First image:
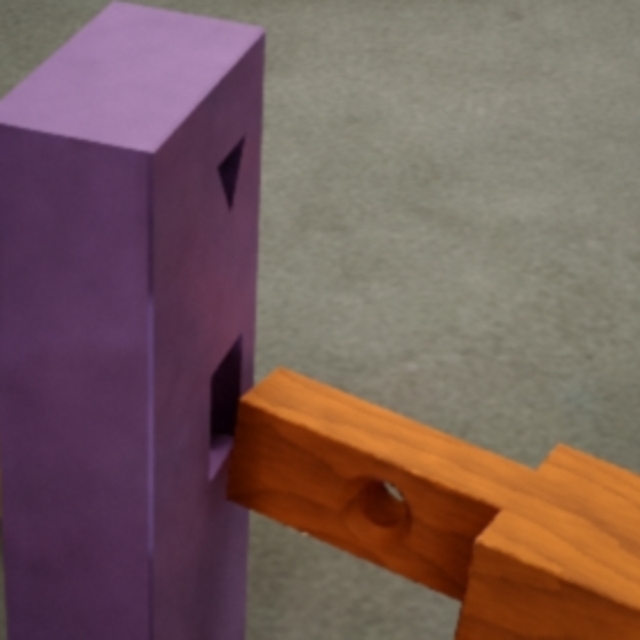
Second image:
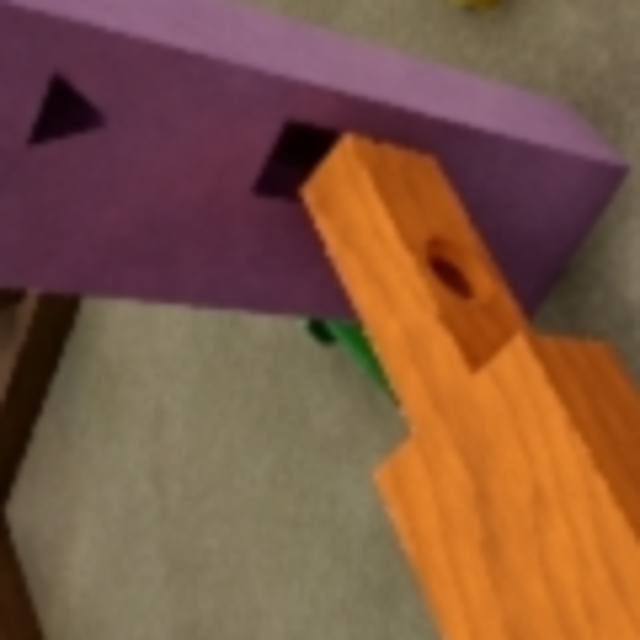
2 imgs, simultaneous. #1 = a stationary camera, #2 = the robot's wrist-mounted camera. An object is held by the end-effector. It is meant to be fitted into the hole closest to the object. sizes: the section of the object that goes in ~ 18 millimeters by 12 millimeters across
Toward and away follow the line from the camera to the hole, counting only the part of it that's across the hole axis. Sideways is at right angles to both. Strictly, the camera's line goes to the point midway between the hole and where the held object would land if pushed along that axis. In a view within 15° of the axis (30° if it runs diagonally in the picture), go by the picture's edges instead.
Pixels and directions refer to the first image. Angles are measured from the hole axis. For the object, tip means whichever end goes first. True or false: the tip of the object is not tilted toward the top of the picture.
False

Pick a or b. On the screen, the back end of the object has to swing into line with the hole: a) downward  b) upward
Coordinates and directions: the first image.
b

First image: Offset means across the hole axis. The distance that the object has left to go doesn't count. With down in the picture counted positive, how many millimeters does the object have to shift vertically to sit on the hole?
-2.7 mm

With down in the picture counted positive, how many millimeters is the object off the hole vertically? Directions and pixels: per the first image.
2.7 mm

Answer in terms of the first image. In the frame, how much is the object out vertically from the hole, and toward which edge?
2.7 mm, toward the bottom edge

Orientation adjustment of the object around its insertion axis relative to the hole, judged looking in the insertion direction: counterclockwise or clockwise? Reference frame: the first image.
counterclockwise

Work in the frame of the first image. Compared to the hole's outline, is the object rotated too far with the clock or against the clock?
with

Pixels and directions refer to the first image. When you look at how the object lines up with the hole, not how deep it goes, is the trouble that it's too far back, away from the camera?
Yes

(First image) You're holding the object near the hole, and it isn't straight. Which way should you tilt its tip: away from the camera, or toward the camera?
toward

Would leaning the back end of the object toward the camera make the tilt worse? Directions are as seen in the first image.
Yes

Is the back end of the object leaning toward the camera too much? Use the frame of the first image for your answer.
Yes
